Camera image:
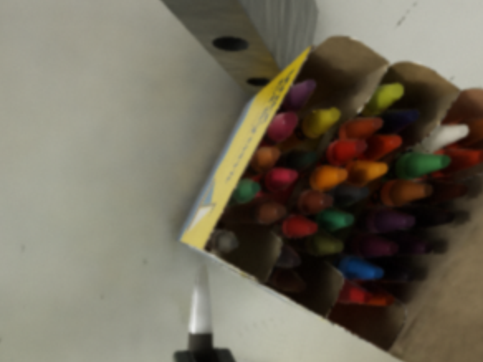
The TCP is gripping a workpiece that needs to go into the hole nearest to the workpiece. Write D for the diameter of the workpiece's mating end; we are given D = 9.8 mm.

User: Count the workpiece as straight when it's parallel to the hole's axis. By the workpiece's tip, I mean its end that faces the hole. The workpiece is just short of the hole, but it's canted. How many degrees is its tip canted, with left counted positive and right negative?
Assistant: +7°
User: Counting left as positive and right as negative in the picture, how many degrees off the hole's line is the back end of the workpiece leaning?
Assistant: -7°
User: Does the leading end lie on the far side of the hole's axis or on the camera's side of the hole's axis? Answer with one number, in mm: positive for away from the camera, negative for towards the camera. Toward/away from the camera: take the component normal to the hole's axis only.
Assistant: -5.1
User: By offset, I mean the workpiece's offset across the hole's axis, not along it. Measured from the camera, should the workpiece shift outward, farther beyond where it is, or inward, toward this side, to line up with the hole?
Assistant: Outward
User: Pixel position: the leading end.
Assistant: (202, 264)
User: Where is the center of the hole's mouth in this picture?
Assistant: (230, 44)
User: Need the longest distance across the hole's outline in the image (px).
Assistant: 38 px
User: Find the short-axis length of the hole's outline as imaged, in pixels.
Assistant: 14 px
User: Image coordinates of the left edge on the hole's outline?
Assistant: (211, 42)
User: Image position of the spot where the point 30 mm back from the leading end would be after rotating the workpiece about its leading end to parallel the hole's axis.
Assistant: (191, 344)
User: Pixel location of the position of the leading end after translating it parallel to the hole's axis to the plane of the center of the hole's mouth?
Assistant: (231, 38)
